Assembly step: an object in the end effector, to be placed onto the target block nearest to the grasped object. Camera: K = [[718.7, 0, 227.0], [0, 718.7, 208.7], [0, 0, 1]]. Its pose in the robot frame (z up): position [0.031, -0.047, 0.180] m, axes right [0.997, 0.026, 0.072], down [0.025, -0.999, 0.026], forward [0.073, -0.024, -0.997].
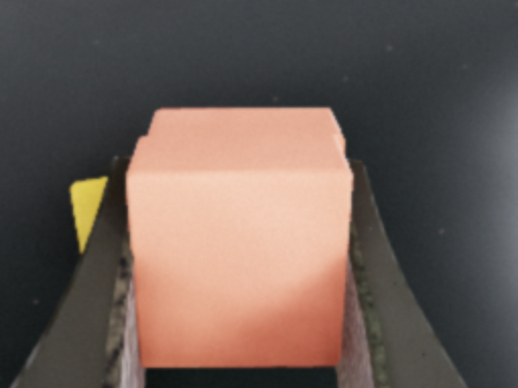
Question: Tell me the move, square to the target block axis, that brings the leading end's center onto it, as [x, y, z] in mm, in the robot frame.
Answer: [-14.5, -12.3, 0.0]

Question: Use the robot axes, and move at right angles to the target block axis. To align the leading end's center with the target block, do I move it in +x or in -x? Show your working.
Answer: Move right ≈ -14.8 mm, along [1.00, 0.03, 0.00]
Move down in the image ≈ 11.9 mm, along [0.03, -1.00, 0.00]
x: -14.8 × 1.0 + 11.9 × 0.03 = -14.4 mm
Answer: -x

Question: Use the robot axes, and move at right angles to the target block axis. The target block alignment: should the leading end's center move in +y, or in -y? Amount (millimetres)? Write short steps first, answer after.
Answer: Move right ≈ -14.8 mm, along [1.00, 0.03, 0.00]
Move down in the image ≈ 11.9 mm, along [0.03, -1.00, 0.00]
y: -14.8 × 0.03 + 11.9 × -1.0 = -12.3 mm
Answer: -y, 12.3 mm

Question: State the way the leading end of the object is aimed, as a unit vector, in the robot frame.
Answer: [0.06, 0.39, -0.92]

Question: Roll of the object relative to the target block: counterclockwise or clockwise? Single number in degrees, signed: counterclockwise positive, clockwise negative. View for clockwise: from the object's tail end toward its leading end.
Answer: -8

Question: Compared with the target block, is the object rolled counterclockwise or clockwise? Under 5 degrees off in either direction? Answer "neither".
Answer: clockwise

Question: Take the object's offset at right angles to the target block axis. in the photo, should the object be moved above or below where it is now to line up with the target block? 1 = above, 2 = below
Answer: 2

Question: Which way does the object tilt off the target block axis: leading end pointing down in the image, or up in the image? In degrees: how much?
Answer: up, 23 degrees

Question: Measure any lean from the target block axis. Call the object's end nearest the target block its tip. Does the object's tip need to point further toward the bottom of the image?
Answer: Yes

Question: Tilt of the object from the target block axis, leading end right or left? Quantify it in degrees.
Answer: right, 4 degrees

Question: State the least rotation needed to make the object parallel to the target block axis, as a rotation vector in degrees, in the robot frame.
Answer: [-23, 3, 0]
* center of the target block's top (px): (167, 250)
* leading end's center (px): (243, 193)
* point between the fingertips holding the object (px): (241, 187)
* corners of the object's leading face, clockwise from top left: (154, 108), (332, 106), (323, 270), (163, 272)
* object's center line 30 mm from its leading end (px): (247, 268)
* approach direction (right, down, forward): [-0.07, -0.03, 1.00]
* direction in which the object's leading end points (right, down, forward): [0.00, -0.41, 0.91]

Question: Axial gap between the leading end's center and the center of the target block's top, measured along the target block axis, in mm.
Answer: Can't tell exactly when looking along the axis: roughly 2 to 18 mm. A side view would settle it.
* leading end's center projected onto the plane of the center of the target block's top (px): (239, 193)
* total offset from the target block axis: 19.0 mm
